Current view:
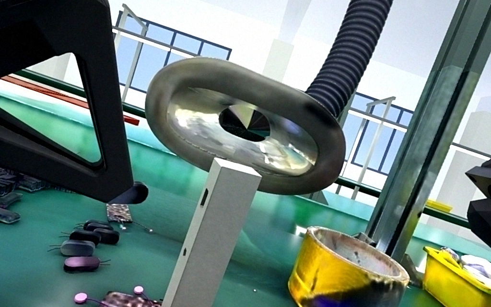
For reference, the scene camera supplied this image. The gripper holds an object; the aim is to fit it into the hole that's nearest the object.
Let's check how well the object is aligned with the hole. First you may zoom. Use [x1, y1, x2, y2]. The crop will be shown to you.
[70, 150, 210, 290]
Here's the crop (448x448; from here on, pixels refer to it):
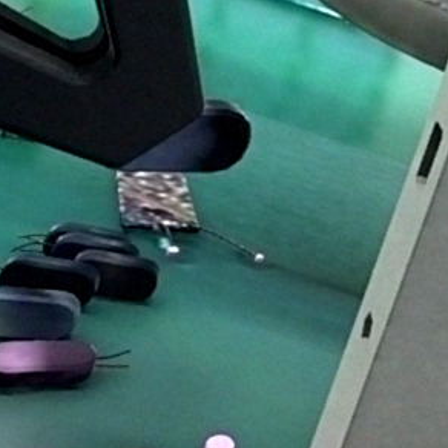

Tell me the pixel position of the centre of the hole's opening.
(428, 157)

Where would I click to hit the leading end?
(246, 137)

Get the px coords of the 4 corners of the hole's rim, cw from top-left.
(436, 118), (444, 133), (421, 197), (414, 180)

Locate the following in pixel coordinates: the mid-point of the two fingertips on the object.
(157, 128)

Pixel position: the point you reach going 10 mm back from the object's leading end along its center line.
(179, 134)

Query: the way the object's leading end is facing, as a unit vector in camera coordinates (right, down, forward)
[0.75, 0.14, 0.64]

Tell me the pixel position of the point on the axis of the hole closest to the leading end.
(252, 121)

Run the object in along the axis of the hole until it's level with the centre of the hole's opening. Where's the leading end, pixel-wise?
(421, 171)

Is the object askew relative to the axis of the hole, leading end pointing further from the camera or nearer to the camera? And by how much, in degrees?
Further, 14 deg

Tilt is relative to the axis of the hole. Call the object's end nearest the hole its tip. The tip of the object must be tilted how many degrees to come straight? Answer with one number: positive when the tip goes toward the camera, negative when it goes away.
+14°

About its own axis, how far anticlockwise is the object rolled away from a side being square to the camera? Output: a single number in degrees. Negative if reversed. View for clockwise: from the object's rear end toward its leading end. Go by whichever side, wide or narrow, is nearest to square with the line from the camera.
-25

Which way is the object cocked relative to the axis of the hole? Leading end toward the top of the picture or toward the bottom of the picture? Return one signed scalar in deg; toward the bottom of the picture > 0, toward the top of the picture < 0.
-8

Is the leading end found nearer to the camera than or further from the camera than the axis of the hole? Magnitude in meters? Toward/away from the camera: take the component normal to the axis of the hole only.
Further, 0.002 m

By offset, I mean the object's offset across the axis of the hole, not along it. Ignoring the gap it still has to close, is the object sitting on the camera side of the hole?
No
